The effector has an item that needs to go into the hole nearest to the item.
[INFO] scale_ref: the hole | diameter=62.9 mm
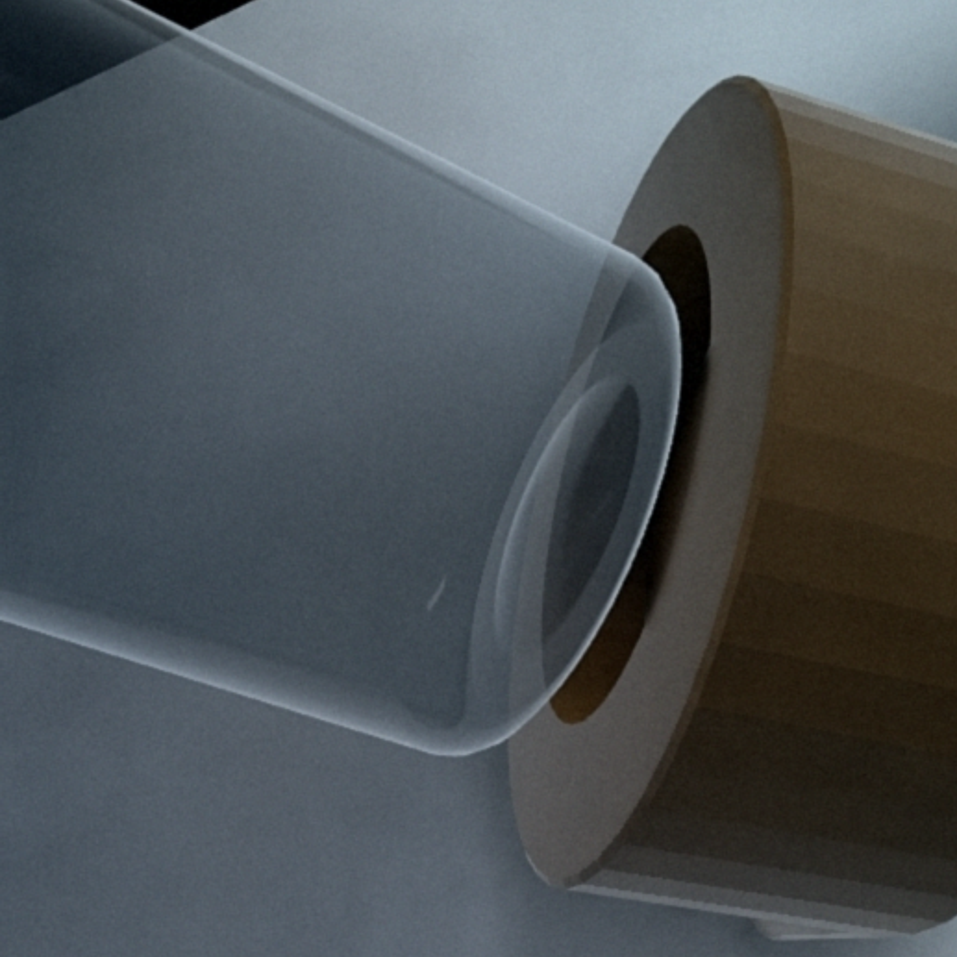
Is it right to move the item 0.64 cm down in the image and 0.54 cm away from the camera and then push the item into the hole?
Not yet. That move goes the wrong way. Tilt the item's tail end 9° down in the image and 7° away from the camera, pivoting on its leading end. Shift the item 0.64 cm up in the image and 0.54 cm away from the camera. Then guide it straight in.
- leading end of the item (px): (562, 512)
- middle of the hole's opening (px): (613, 470)
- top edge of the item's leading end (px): (648, 292)
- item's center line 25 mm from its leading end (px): (367, 433)
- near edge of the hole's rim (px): (689, 481)
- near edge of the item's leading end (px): (650, 544)
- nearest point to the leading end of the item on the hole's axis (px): (565, 459)
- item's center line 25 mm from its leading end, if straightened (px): (354, 465)
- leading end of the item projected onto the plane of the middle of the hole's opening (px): (612, 523)
